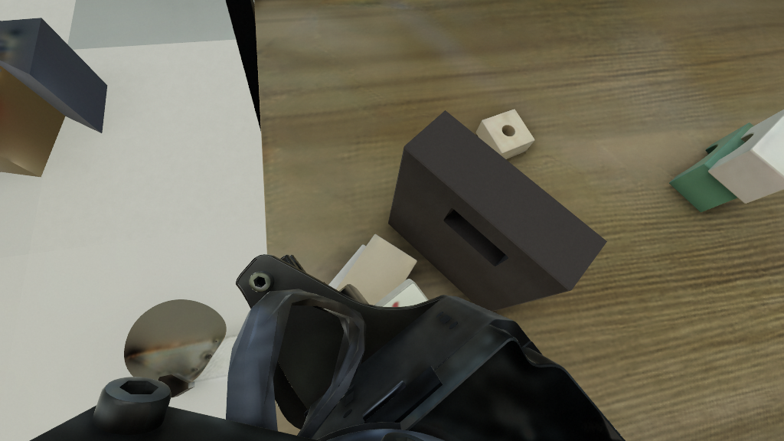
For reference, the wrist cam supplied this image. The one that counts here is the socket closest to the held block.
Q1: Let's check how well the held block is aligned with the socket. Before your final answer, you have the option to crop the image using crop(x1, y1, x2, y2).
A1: crop(350, 140, 570, 360)
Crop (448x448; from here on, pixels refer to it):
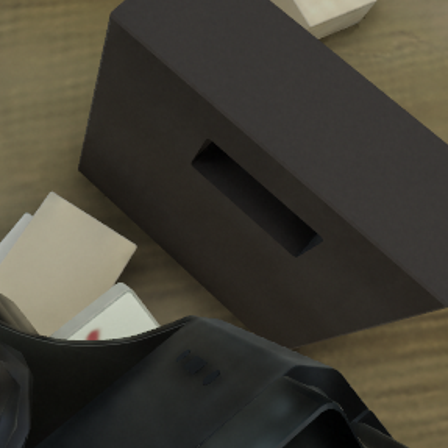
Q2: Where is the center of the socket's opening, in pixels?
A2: (252, 199)
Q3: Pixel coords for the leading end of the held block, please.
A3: (169, 336)
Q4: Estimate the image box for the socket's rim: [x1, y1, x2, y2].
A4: [190, 137, 325, 258]
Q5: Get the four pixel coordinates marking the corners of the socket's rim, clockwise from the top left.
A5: (207, 137), (325, 240), (295, 258), (190, 164)
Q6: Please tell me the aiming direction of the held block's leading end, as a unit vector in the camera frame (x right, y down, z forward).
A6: [0.77, -0.63, 0.10]
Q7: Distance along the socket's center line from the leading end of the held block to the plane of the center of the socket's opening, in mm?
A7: 34.4 mm
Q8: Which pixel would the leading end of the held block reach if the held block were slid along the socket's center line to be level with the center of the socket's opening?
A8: (268, 224)
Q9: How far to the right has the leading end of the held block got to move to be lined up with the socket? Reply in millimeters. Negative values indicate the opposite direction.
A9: -6.2
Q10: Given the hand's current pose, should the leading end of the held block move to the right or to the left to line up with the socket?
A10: Left
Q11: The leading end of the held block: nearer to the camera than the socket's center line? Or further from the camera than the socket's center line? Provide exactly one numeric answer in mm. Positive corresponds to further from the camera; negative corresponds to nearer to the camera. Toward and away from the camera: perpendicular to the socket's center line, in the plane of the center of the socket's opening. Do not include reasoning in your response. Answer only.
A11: 4.7
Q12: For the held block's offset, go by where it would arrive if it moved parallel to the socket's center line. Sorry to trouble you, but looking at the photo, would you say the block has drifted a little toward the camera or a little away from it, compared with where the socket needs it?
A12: away
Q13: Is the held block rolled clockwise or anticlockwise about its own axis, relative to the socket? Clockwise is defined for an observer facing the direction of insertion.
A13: Clockwise
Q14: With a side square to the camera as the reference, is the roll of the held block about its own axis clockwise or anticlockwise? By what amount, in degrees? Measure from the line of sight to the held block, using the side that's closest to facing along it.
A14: 14° clockwise
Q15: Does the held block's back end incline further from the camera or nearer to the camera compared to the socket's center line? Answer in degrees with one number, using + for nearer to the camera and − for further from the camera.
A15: -11
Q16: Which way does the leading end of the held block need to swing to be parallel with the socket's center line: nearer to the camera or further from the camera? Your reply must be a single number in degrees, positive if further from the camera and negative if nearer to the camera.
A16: 11
